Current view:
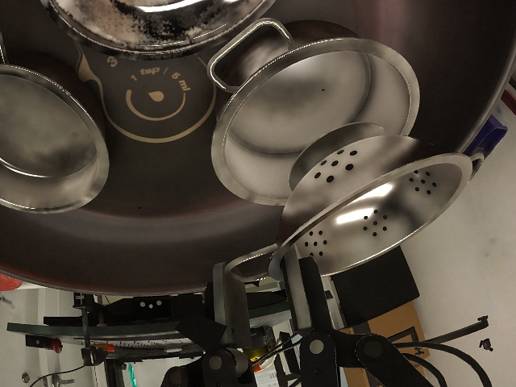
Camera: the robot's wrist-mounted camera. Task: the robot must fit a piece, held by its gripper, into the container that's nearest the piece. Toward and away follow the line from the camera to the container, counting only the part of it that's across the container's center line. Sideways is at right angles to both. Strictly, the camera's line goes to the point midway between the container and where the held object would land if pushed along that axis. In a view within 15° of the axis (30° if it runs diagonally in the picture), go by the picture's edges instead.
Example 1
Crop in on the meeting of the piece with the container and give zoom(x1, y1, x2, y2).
zoom(180, 0, 490, 310)
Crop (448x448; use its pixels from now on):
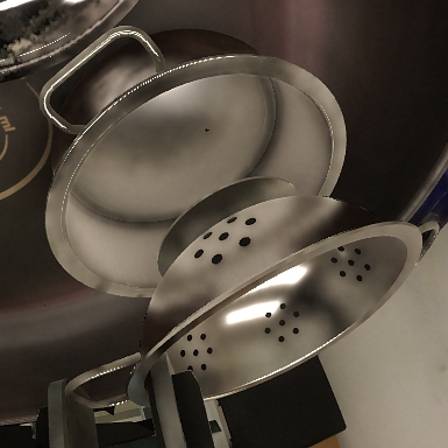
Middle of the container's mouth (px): [212, 208]
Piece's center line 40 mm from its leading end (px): [286, 339]
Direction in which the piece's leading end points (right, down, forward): [-0.26, -0.80, 0.55]
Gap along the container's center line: 1 mm
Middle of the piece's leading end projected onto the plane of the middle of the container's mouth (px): [231, 236]

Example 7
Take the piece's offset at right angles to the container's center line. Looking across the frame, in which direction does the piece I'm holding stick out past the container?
To the right.

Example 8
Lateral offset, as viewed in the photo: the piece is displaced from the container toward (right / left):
Right

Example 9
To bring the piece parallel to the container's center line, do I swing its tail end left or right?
Left

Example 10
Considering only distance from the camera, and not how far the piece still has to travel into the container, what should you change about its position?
Move it closer to the camera

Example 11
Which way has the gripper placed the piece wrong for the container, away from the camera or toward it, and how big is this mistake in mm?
Away from the camera, 20 mm.
